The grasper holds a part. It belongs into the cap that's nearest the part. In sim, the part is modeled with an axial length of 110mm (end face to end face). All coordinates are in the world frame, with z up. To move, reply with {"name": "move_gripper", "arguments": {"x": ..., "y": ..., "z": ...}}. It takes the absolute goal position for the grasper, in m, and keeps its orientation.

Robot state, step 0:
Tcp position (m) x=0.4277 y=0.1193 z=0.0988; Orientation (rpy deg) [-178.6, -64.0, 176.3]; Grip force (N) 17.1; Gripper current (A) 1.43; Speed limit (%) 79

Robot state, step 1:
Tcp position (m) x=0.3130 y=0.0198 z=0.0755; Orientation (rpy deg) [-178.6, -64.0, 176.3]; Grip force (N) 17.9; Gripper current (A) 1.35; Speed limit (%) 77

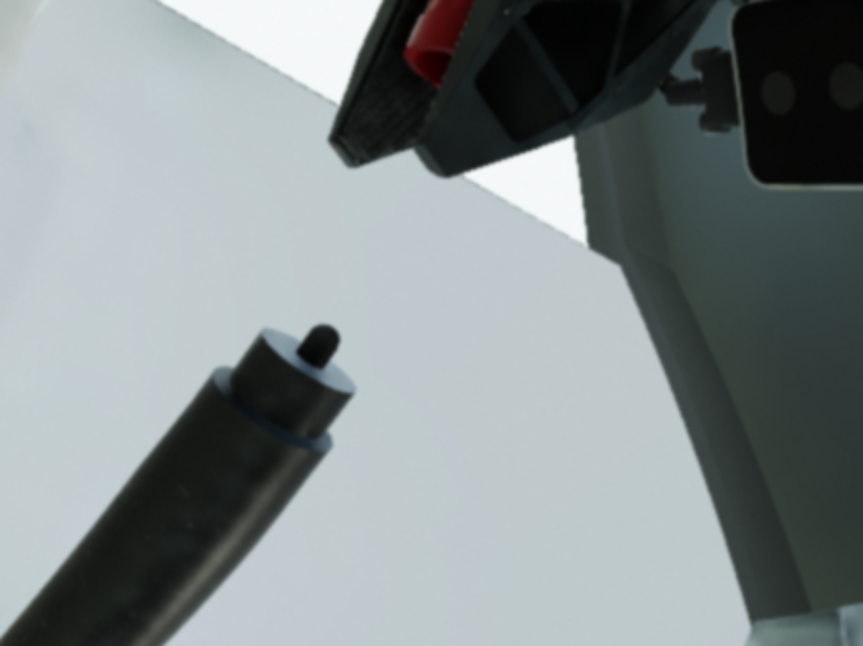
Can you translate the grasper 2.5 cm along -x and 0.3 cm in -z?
{"name": "move_gripper", "arguments": {"x": 0.2880, "y": 0.0198, "z": 0.0725}}

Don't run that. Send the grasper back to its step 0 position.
{"name": "move_gripper", "arguments": {"x": 0.4277, "y": 0.1193, "z": 0.0988}}
